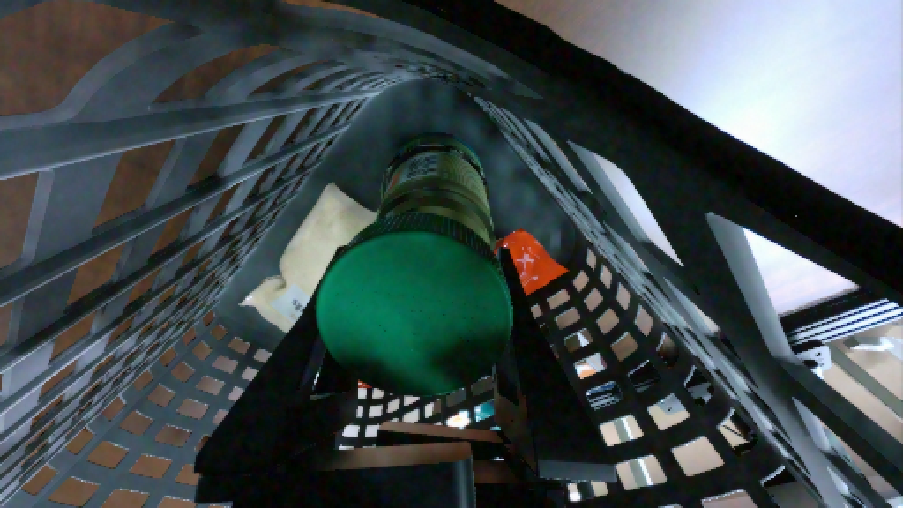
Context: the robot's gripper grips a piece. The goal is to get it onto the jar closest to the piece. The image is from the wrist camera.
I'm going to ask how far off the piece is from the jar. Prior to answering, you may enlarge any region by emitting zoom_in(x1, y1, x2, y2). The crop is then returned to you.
zoom_in(200, 140, 550, 490)
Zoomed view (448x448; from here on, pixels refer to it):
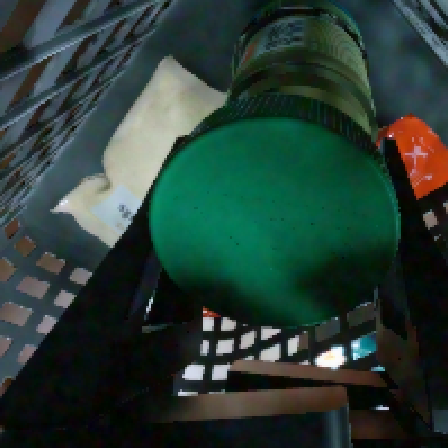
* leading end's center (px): (282, 198)
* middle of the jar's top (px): (297, 153)
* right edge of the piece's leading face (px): (388, 210)
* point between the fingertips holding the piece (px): (288, 147)
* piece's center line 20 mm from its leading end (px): (274, 237)
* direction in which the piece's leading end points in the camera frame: [0.00, -0.37, 0.93]
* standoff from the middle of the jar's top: 32.1 mm
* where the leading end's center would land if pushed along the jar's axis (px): (289, 137)
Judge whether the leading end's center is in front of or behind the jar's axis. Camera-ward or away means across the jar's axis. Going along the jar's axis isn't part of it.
in front
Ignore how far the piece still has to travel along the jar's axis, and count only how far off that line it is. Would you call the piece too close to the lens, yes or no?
Yes
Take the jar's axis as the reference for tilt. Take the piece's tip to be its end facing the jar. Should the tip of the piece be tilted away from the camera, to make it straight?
No
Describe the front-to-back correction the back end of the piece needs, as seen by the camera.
Leaning away from the camera
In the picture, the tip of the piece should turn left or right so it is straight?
left
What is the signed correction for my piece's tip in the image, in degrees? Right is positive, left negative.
-2°
